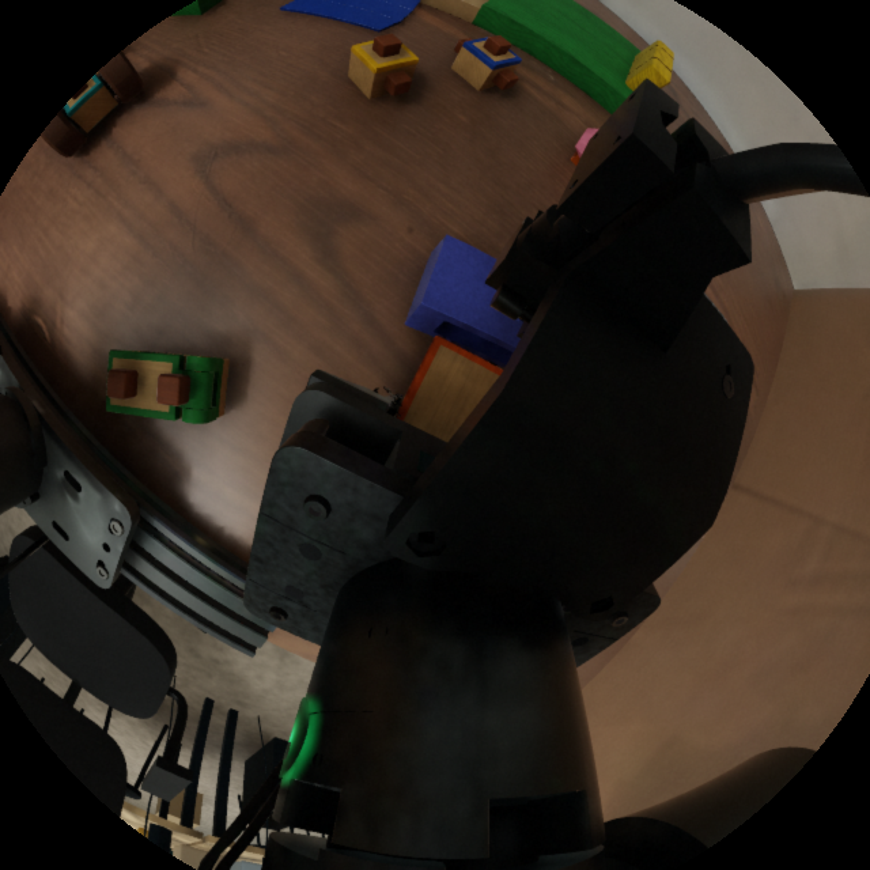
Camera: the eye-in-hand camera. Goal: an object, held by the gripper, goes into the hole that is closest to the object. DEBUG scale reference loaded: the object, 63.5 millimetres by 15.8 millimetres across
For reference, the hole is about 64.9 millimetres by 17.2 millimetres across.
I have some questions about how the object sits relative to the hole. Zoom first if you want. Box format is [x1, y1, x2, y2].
[370, 240, 590, 460]
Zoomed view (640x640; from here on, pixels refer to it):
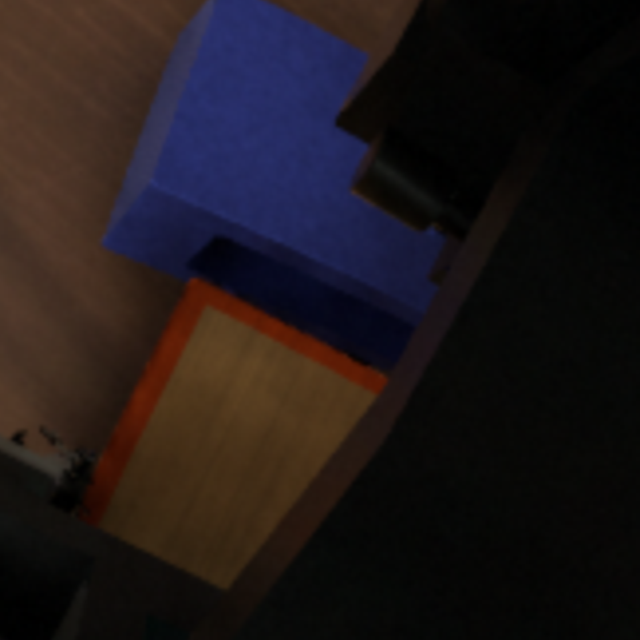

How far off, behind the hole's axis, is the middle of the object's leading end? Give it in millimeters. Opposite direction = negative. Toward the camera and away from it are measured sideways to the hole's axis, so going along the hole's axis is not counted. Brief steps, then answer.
Leading end at (349, 372), hole at (362, 324)
Gap along the axis ≈ 10.5 mm
Pushed straight in, it lands at (362, 318)
Its miss has a component of 5.3 px toward the viewer
Scale that way ≈ 2.27 px/mm
Offset = 5.3 / 2.27 = 2.3 mm
So: -2.3

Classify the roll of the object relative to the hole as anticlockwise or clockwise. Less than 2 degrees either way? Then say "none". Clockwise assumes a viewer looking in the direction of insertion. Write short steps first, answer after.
Across its leading end, its midline runs from (185, 287) to (499, 456)
Matched to the hole, that would run from (193, 278) to (484, 459)
So it's rolled about 10° anticlockwise
So: Anticlockwise

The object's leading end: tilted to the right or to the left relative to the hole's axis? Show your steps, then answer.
Leading end at (349, 372)
20 mm back along its center line: (303, 474)
If it were straight, that would be at (320, 480)
The difference has a component of 18.2 px to the left
At about 5.93 px/mm, that's 18.2 / 5.93 = 3.1 mm
Its rear end leans asin(3.1 / 20) = 9° that way, so its leading end points to the right
So: Right

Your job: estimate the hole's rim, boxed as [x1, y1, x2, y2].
[182, 233, 529, 400]

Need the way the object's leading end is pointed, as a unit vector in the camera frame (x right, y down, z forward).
[0.42, -0.90, 0.11]
